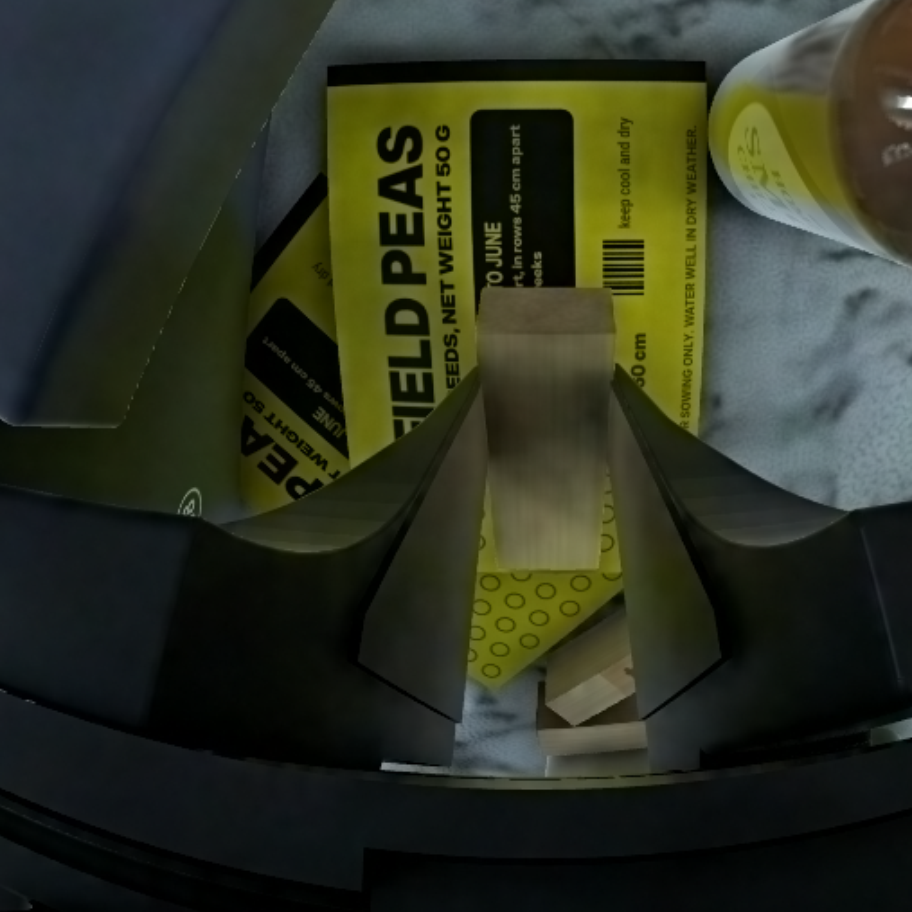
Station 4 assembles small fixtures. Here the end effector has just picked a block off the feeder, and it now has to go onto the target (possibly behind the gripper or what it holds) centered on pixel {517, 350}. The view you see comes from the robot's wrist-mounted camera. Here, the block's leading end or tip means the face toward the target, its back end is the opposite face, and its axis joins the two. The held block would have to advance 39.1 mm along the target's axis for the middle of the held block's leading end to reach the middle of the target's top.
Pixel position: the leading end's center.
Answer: (547,424)
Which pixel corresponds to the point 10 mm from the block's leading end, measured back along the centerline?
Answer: (547,457)
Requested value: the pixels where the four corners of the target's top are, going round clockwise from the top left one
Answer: (324,86), (706,77), (689,570), (361,566)
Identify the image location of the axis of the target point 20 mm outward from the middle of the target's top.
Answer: (512,373)
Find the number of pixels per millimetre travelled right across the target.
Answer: 3.6
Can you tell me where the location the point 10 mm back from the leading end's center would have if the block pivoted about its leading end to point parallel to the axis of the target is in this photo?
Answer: (546,442)
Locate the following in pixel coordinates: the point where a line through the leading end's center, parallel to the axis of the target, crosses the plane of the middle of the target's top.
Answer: (550,371)
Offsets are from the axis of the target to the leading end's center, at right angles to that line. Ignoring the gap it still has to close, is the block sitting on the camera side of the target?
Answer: No
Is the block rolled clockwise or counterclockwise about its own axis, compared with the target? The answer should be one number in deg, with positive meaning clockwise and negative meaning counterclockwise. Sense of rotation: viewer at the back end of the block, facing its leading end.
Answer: 1
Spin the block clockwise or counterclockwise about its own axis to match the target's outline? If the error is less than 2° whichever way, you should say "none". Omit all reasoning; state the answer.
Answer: none
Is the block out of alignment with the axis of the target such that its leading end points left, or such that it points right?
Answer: left
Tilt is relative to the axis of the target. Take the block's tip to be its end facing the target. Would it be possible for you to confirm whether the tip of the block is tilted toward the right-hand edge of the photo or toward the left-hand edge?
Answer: It is tilted toward the left-hand edge.
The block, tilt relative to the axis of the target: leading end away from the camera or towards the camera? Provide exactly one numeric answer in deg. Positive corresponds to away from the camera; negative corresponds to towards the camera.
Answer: -22
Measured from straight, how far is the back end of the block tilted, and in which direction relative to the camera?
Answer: 22°, away from the camera
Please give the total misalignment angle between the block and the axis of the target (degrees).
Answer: 22°
